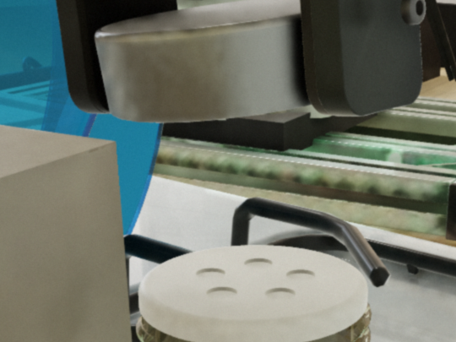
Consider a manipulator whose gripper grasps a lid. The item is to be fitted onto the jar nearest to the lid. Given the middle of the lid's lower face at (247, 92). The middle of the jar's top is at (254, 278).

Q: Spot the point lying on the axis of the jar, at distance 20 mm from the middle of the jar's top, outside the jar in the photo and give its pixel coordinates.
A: (253, 166)
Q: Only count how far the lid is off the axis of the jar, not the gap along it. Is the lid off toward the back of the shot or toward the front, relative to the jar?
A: Toward the back
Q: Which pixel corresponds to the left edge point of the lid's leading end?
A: (111, 110)
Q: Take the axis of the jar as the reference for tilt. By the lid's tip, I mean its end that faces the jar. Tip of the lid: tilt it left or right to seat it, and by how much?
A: Left by 8°
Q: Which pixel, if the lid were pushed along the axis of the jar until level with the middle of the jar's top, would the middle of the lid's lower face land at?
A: (249, 274)
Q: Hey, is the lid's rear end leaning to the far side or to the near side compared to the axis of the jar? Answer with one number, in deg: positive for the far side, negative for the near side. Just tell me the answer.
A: 1
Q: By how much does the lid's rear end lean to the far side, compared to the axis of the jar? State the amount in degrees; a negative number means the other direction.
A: 1
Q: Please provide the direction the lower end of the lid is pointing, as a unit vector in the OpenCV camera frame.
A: [0.11, 0.93, 0.34]
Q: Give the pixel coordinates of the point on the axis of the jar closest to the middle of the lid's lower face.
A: (252, 95)
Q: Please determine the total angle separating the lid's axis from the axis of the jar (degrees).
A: 8
